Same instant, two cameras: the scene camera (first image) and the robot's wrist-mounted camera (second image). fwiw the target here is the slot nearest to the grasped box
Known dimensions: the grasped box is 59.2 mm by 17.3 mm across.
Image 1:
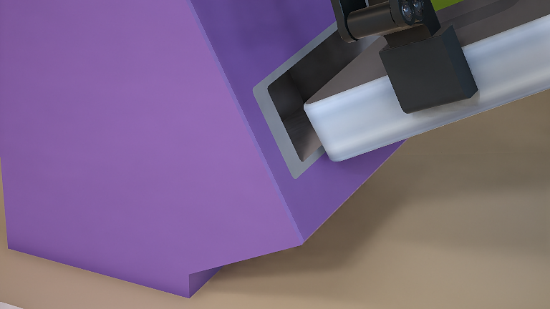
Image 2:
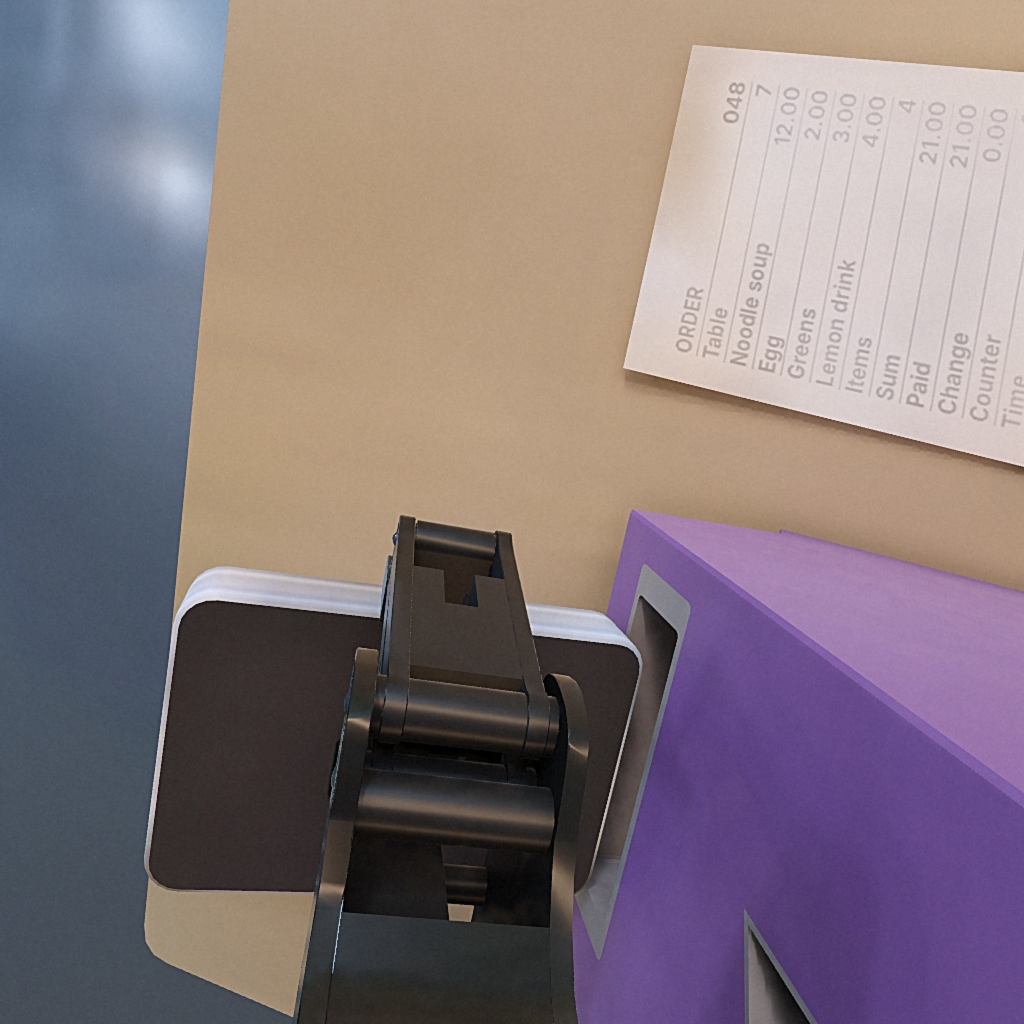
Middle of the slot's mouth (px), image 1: (336, 79)
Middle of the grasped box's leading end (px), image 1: (355, 96)
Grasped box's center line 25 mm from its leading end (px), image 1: (429, 69)
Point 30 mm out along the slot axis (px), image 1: (428, 50)
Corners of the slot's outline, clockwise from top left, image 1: (266, 87), (368, 3), (400, 73), (301, 163)
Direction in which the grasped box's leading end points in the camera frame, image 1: [-0.77, 0.28, 0.58]
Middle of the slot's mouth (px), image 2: (621, 756)
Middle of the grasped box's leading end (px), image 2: (604, 755)
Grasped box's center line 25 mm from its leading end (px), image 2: (492, 747)
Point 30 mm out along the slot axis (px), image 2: (480, 743)
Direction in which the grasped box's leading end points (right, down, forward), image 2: [0.95, 0.15, 0.26]
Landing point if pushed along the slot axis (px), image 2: (608, 755)
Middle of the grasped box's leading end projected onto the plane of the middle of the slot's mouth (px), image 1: (352, 97)
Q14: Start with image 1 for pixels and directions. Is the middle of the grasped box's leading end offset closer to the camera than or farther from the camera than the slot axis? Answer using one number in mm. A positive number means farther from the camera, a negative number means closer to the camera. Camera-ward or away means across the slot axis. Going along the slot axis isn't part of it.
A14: 5
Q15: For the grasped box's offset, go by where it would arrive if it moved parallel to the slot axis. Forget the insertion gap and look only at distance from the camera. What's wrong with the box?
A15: Too far from the camera.
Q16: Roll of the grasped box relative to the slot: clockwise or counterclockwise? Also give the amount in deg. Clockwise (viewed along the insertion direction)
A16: 0°
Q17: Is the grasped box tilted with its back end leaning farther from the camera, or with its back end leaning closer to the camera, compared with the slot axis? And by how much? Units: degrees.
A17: 1° closer
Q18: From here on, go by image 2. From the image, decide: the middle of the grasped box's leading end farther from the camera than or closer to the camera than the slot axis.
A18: Farther
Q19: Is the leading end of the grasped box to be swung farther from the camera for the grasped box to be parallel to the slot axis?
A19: No
